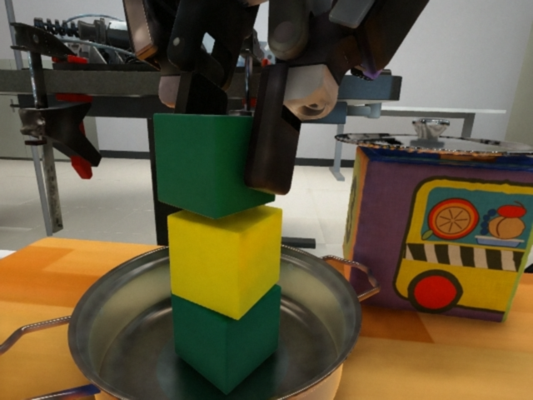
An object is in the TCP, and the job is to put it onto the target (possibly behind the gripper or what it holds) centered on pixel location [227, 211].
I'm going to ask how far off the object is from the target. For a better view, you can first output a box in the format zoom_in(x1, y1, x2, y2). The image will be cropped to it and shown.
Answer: zoom_in(80, 90, 320, 330)
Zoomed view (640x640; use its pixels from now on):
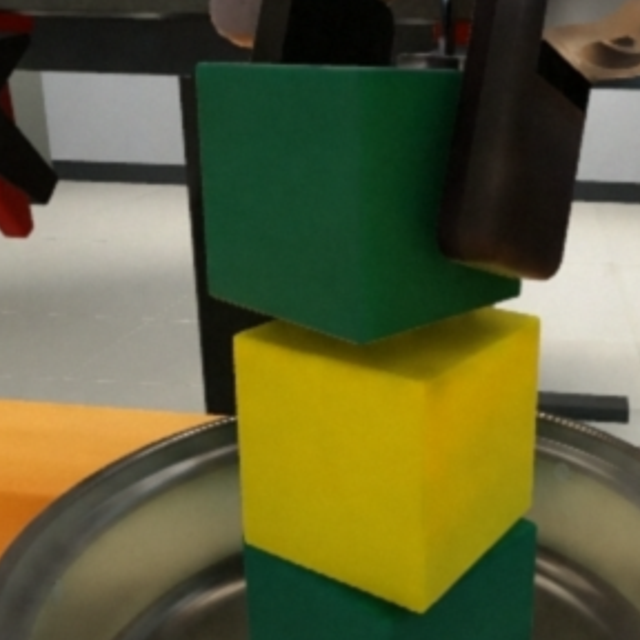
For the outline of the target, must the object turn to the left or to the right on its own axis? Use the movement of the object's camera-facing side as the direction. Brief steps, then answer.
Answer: Across its bottom, its midline runs from [276, 320] to [442, 278]
Matched to the target, that would run from [291, 324] to [429, 275]
So it's rolled about 10° to the left
Answer: right
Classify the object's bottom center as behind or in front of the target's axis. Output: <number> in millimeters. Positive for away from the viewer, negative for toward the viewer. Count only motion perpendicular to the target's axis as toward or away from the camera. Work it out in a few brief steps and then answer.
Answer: Bottom at [368, 297], target at [394, 324]
Gap along the axis ≈ 3.1 mm
Pushed straight on, it lands at [368, 319]
Its miss has a component of 4.6 px away from the viewer
Scale that way ≈ 2.37 px/mm
Offset = 4.6 / 2.37 = 1.9 mm
Answer: 1.9
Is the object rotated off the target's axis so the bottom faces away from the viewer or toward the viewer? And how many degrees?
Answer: 1° toward
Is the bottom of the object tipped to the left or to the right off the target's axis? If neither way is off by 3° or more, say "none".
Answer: none
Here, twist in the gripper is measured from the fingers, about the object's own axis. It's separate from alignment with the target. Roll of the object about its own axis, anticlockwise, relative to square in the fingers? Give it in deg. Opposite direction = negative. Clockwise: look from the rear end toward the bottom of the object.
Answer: -11
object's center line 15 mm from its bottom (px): [367, 183]
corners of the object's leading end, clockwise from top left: [206, 296], [373, 261], [523, 297], [360, 348]
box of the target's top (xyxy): [228, 282, 544, 383]
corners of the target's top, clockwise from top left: [228, 333], [372, 282], [544, 315], [425, 383]
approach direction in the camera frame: [-0.03, 0.96, 0.28]
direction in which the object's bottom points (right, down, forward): [-0.03, 0.96, 0.26]
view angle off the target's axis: 72°
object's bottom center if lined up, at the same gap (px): [394, 301]
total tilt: 1°
